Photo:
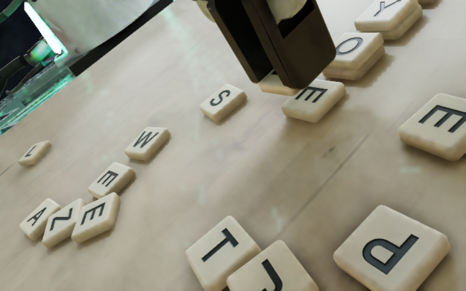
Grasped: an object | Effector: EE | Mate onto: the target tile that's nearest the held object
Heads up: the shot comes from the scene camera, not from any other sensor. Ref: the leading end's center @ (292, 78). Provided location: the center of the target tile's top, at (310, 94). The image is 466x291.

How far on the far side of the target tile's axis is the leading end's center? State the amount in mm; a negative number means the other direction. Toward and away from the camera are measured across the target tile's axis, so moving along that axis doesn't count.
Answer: -1

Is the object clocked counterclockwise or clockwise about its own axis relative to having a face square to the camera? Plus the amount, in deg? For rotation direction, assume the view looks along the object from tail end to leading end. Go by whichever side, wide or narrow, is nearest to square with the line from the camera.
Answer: 34° counterclockwise

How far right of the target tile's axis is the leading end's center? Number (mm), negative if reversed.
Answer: -3

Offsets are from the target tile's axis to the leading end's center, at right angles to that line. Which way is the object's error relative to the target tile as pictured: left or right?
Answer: Left
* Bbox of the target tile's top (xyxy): [278, 77, 344, 114]
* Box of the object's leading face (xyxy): [260, 61, 327, 97]
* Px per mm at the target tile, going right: 2.7
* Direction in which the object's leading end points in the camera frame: [0.48, 0.72, 0.51]
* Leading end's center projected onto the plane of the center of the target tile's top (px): (303, 99)
